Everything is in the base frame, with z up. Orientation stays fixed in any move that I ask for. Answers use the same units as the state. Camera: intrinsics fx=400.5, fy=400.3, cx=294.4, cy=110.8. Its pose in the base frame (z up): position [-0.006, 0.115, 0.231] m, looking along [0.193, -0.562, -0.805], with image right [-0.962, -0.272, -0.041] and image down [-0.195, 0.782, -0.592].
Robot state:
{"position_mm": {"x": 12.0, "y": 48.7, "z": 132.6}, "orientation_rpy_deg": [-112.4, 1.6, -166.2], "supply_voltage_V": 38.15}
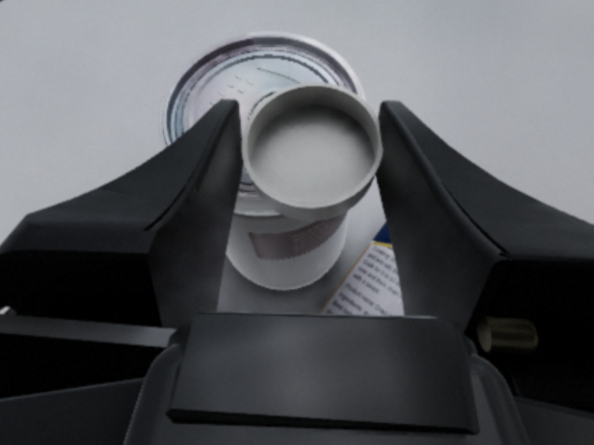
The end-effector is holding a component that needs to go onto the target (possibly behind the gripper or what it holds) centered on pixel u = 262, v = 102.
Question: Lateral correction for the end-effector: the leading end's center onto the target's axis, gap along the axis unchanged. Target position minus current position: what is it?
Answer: {"x": 23.9, "y": -22.3, "z": 0.0}
